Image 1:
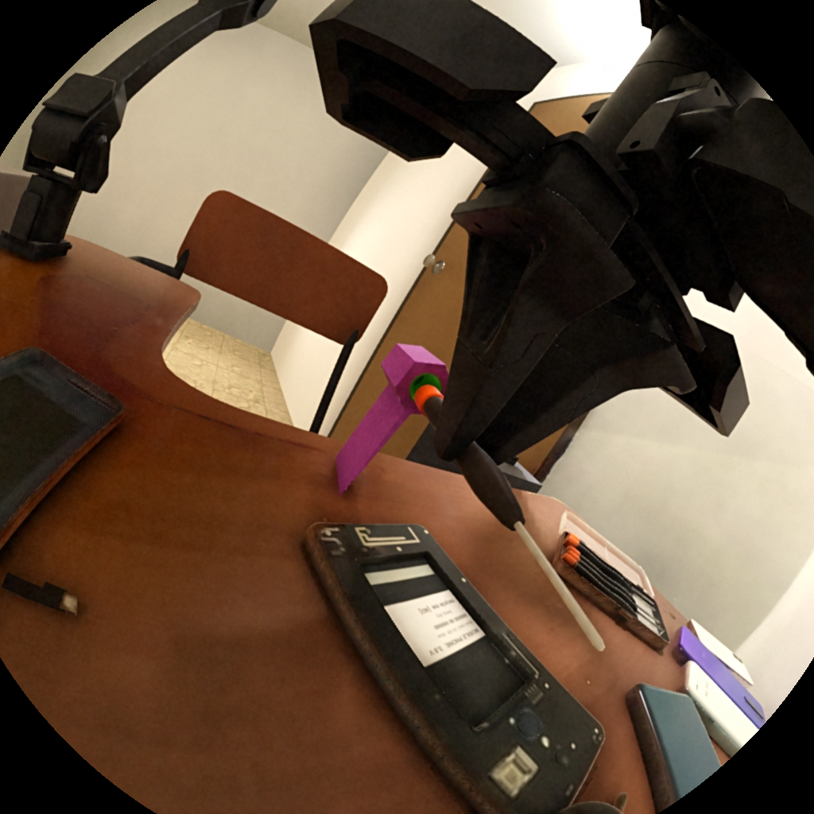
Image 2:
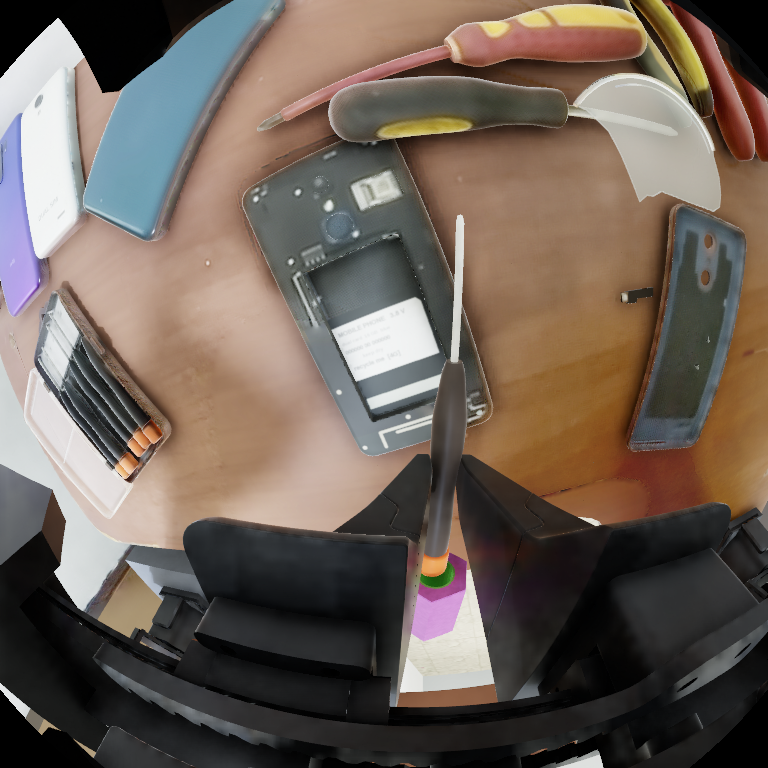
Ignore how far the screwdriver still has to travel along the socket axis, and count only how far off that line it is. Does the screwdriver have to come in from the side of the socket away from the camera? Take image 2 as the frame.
Yes
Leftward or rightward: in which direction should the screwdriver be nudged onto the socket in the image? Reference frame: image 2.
Rightward
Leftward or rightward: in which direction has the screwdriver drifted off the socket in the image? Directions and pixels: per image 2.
Leftward
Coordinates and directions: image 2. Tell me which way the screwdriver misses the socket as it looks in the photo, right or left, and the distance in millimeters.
Left, 1.9 millimeters
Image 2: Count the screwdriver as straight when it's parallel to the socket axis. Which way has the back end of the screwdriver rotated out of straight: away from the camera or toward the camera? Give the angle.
Away from the camera, 2°
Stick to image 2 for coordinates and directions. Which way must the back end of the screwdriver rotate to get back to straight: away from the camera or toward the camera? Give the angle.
Toward the camera, 2°
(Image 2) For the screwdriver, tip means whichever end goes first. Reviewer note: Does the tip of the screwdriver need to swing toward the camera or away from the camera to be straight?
The tip needs to swing 2° away from the camera.
